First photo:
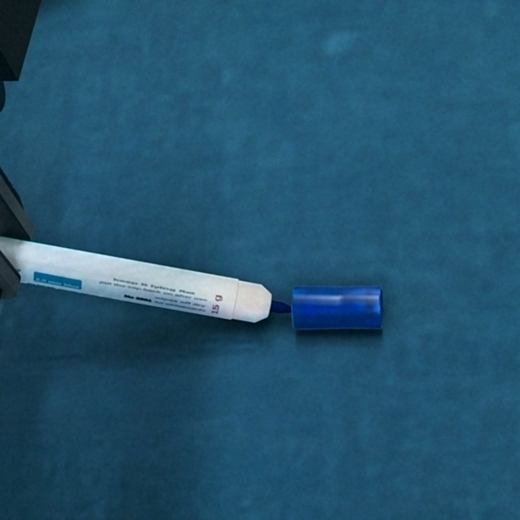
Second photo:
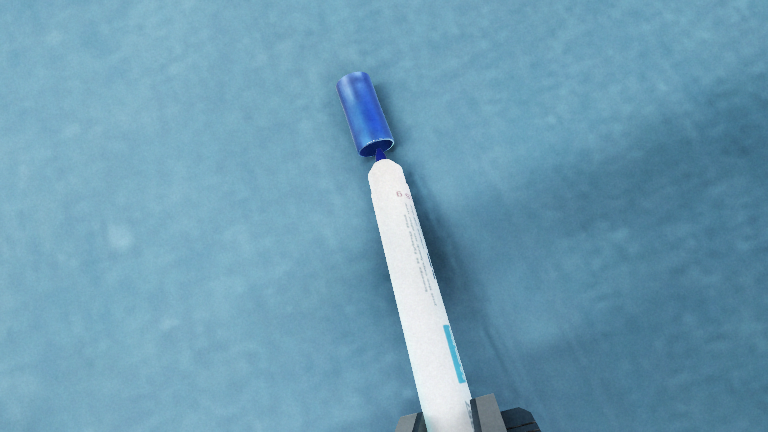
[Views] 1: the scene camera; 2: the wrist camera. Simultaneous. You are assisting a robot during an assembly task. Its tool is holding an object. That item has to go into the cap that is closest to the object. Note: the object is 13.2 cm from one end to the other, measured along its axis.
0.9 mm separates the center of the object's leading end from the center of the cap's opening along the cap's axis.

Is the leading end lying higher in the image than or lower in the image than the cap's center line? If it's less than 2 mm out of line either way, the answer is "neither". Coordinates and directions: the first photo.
neither
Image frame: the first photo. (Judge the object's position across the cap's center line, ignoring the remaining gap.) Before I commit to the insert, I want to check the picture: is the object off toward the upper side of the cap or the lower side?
It's off toward the lower side in the picture.
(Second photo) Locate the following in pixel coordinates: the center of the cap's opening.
(376, 148)
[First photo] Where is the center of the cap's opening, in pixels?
(294, 307)
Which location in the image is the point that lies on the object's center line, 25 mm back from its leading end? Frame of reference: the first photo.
(220, 296)
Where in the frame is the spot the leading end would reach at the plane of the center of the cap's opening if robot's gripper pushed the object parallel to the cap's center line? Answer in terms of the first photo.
(294, 309)
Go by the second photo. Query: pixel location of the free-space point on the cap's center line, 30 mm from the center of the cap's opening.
(401, 219)
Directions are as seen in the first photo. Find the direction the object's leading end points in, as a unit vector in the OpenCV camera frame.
[0.98, 0.18, 0.09]
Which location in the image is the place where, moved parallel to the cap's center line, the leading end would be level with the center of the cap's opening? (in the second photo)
(378, 147)
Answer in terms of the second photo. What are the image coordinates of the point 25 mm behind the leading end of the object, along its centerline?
(392, 202)
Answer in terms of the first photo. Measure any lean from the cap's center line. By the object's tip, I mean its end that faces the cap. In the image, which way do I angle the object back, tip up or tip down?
Tip up
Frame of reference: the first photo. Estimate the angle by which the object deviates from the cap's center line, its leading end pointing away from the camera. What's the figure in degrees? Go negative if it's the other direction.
+16
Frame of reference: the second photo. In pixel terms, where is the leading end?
(378, 149)
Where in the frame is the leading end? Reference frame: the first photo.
(292, 309)
